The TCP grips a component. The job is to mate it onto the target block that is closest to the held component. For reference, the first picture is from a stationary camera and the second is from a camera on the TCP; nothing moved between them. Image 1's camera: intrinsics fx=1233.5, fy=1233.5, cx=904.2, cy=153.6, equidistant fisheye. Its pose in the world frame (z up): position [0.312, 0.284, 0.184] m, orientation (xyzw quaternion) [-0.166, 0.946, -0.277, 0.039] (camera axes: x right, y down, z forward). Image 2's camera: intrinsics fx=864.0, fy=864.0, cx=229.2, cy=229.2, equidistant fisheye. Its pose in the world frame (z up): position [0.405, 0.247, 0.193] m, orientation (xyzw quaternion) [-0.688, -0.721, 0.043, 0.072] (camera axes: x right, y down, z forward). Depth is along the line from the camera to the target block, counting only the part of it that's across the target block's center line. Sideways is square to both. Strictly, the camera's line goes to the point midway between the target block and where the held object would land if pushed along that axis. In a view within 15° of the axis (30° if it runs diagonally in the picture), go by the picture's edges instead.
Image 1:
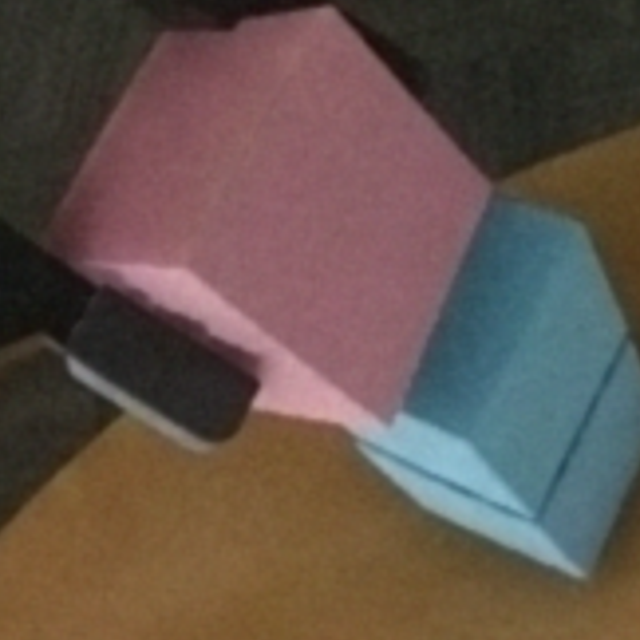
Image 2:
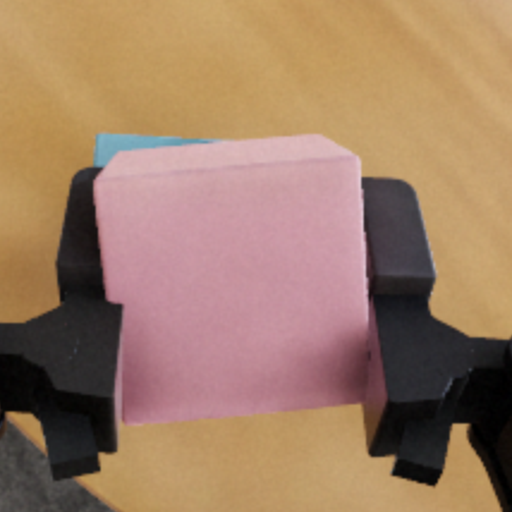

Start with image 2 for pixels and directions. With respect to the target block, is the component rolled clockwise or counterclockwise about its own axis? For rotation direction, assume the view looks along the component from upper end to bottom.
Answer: counterclockwise
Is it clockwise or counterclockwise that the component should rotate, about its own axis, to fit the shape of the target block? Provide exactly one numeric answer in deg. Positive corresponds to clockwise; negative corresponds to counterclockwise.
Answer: 9
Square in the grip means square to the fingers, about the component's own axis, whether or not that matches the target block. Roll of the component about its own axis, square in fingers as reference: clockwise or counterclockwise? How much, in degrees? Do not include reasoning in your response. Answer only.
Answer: counterclockwise, 8°
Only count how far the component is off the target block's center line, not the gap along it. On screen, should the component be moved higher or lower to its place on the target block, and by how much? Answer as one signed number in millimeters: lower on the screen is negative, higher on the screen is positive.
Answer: +3 mm
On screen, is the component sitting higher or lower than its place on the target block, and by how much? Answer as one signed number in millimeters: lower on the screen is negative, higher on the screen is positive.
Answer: -3 mm
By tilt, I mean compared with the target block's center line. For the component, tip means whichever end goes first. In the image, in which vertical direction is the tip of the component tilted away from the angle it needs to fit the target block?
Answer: Up
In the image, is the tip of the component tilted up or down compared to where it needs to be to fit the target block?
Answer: up
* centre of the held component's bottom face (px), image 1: (350, 298)
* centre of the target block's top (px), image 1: (418, 284)
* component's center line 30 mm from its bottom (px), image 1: (170, 134)
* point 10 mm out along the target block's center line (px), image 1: (390, 243)
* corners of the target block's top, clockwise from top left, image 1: (382, 144), (586, 220), (465, 446), (258, 345)
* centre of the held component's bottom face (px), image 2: (227, 242)
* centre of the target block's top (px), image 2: (182, 229)
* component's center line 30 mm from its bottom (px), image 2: (237, 296)
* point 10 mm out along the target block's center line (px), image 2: (181, 218)
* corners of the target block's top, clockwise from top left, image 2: (94, 130), (282, 141), (274, 332), (79, 321)
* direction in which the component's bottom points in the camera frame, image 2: [-0.04, -0.19, 0.98]
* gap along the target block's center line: 7 mm
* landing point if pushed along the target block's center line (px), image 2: (225, 249)
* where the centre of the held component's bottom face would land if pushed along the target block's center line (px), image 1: (372, 325)
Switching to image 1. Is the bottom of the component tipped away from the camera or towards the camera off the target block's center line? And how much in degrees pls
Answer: towards, 18°
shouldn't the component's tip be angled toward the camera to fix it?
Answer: no
